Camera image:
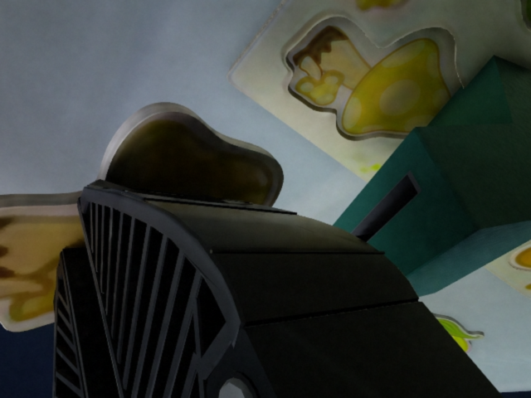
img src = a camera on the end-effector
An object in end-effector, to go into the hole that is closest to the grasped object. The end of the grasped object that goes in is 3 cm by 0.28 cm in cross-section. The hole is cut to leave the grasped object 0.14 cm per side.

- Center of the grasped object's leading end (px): [280, 177]
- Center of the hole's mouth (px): [377, 218]
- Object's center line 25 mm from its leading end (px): [181, 216]
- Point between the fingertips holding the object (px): [143, 229]
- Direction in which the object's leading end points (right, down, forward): [0.86, -0.35, 0.37]
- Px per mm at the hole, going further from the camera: 2.4
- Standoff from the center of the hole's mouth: 0.028 m
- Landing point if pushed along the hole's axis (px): [378, 169]
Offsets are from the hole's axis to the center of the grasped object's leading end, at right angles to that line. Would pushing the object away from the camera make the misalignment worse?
No
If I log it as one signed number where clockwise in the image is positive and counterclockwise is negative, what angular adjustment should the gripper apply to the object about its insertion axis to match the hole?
12°
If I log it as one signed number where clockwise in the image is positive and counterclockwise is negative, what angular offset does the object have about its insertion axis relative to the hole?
-12°
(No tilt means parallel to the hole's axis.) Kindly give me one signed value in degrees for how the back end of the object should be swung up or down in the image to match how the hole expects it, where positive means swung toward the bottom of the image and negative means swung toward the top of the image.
-15°
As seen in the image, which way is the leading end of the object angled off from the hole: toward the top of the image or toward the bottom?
top
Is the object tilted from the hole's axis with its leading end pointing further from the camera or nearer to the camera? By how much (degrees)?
0°
